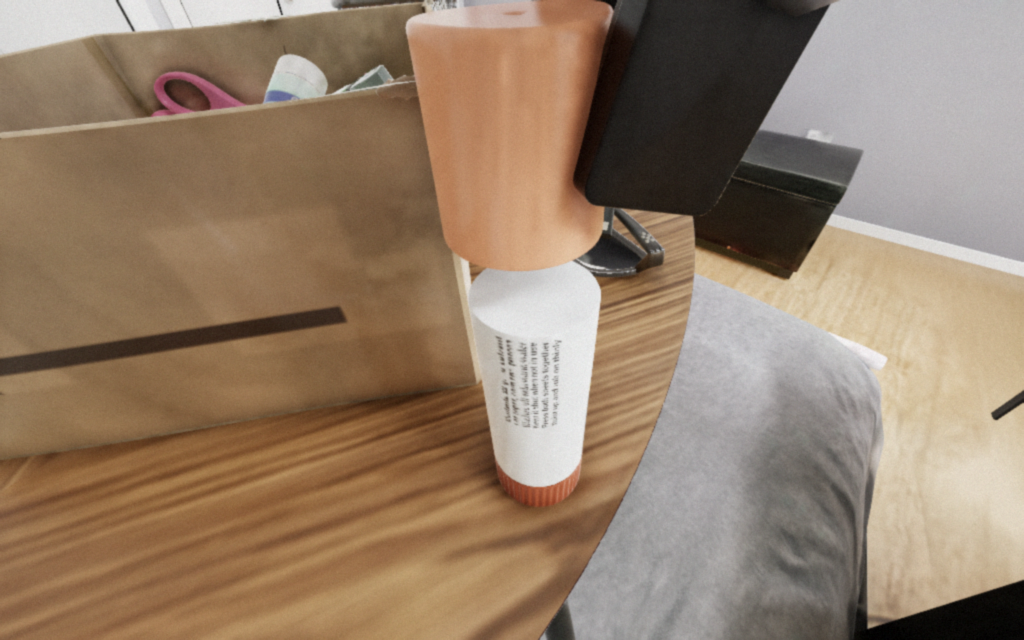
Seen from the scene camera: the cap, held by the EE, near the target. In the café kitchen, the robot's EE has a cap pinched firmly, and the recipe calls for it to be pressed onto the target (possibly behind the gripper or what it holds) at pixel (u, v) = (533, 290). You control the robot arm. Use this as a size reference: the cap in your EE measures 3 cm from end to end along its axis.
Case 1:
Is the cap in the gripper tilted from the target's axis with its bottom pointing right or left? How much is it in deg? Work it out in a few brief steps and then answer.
Bottom at (522, 225)
20 mm back along its center line: (517, 99)
If it were straight, that would be at (516, 98)
The difference has a component of 1.2 px right
At about 7.07 px/mm, that's 1.2 / 7.07 = 0.2 mm
Its upper end leans asin(0.2 / 20) = 1° that way, so its bottom points left
Answer: left, 1°

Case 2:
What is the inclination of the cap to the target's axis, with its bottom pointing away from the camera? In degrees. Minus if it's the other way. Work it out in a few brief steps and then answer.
Bottom at (522, 225)
20 mm back along its center line: (517, 99)
If it were straight, that would be at (516, 98)
The difference has a component of 0.7 px closer to the camera
At about 1.83 px/mm, that's 0.7 / 1.83 = 0.4 mm
Its upper end leans asin(0.4 / 20) = 1° that way, so its bottom points farther from the camera
Answer: 1

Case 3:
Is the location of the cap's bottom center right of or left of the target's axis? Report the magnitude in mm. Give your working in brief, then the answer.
Bottom at (522, 225), target at (533, 290)
Gap along the axis ≈ 15.3 mm
Pushed straight on, it lands at (525, 293)
Its miss has a component of 8.3 px left
Scale that way ≈ 4.93 px/mm
Offset = 8.3 / 4.93 = 1.7 mm
Answer: left, 1.7 mm

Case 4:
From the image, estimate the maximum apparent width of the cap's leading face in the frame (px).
159 px

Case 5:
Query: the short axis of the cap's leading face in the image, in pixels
82 px

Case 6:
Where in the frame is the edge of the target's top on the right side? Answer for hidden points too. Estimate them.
(600, 287)

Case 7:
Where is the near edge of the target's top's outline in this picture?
(536, 337)

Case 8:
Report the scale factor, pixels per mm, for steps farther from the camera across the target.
3.0

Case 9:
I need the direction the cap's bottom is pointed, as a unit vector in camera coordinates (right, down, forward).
[0.05, 0.72, 0.69]

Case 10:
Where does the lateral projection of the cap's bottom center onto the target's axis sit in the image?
(531, 222)
